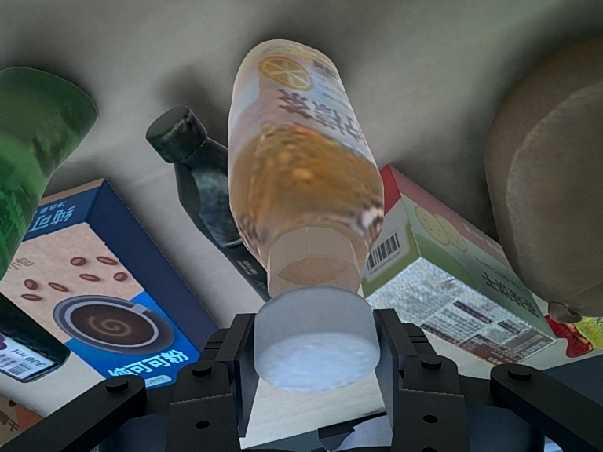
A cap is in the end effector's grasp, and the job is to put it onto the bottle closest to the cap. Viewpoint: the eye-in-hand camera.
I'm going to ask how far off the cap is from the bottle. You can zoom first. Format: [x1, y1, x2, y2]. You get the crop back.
[200, 170, 420, 390]
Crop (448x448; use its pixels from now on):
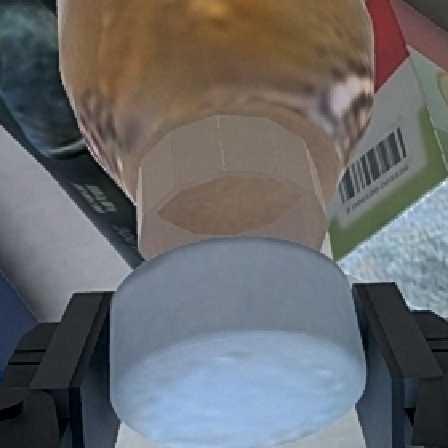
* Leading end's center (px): (230, 303)
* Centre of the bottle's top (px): (233, 237)
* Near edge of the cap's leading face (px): (221, 233)
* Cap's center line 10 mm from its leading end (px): (235, 359)
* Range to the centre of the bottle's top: 16.3 cm
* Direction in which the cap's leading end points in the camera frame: [-0.07, -0.73, 0.68]
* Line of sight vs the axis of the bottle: 49°

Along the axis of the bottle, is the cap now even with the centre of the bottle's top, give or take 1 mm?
No
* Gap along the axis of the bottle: 1.38 cm
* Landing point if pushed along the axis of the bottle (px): (223, 238)
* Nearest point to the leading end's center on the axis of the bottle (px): (241, 302)
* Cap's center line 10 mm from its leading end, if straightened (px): (236, 356)

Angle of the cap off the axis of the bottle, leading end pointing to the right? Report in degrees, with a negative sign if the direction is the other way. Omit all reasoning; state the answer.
0

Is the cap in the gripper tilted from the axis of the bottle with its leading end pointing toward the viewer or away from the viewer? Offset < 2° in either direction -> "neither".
Toward

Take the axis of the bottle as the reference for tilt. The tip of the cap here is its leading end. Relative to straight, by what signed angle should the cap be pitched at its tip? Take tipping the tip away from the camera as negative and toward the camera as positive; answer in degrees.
-6°
